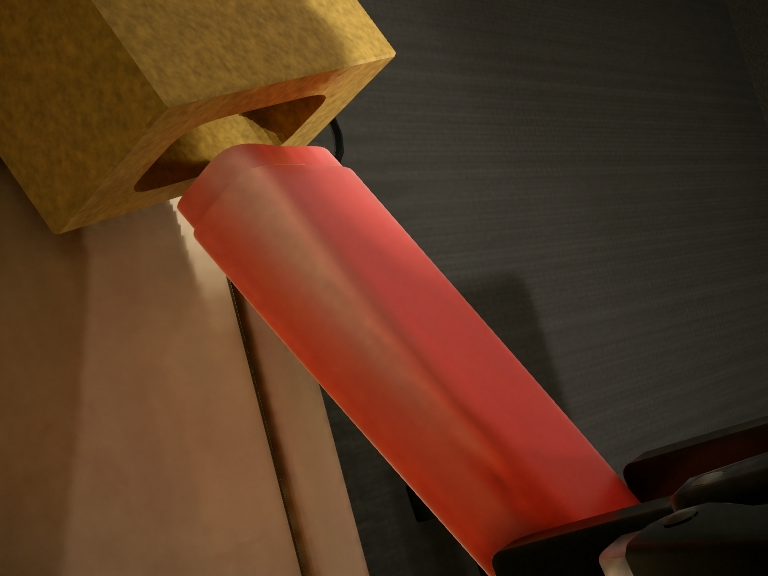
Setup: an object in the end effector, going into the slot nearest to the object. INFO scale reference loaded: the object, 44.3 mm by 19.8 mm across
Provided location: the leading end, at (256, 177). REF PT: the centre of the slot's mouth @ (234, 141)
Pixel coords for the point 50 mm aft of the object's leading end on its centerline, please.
(424, 372)
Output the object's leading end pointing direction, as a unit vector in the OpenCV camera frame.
[-0.64, -0.73, 0.24]
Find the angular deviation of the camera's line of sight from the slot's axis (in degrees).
74°
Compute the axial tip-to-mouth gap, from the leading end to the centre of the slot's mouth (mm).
8 mm
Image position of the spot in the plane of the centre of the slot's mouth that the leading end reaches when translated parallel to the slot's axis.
(233, 146)
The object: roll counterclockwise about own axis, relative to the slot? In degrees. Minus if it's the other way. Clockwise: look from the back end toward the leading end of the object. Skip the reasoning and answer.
-13
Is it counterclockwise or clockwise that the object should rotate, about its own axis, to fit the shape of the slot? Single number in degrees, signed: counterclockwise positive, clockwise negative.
13
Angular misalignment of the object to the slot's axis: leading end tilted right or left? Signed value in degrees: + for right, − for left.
-5
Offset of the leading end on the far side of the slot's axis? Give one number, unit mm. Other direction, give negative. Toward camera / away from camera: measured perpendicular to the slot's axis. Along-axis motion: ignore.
2
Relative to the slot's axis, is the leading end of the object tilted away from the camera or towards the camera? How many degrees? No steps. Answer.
Away, 7°
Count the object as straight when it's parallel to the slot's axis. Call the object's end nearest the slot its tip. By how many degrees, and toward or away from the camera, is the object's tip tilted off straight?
7 degrees, away from the camera.
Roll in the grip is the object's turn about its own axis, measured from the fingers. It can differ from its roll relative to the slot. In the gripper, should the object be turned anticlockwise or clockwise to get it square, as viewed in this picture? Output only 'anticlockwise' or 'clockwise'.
anticlockwise
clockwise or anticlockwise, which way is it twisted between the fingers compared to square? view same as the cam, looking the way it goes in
clockwise
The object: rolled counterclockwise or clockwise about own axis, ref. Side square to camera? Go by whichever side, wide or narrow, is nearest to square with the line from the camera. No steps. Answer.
Counterclockwise
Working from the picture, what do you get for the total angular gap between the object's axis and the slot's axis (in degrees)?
9°
